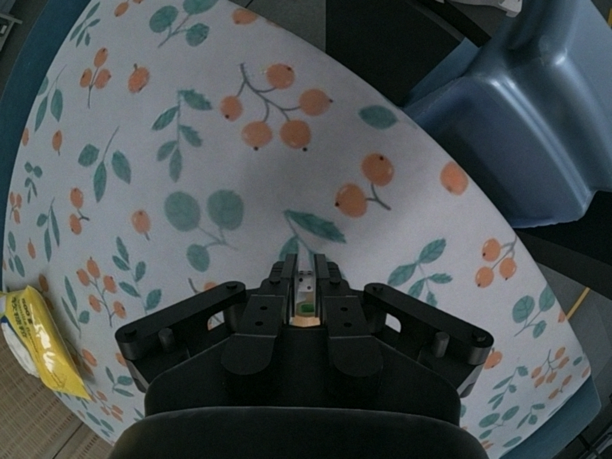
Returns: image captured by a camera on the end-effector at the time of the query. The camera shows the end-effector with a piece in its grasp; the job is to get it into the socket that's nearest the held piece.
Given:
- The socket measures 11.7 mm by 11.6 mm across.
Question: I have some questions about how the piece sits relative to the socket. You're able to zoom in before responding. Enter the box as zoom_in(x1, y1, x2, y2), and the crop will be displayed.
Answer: zoom_in(260, 250, 360, 350)
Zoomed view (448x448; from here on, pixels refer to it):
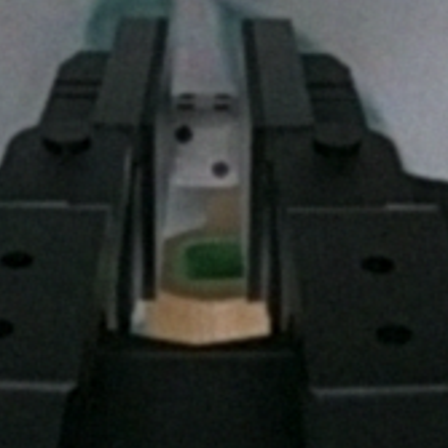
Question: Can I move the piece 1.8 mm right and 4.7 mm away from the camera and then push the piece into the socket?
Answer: No. Tilt the piece's rear end 4.7 degrees left and 3.3 degrees towards the camera, pivoting on its leading end. Then make that move, and slide it straight in.
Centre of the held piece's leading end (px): (203, 176)
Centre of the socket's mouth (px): (223, 260)
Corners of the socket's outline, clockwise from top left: (186, 243), (263, 240), (261, 277), (179, 280)
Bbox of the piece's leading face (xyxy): [162, 162, 242, 191]
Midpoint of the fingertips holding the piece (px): (205, 105)
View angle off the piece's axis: 69.4 degrees
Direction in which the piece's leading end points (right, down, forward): [-0.01, 0.99, 0.13]
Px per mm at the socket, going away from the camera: 3.2
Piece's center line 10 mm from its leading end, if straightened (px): (198, 109)
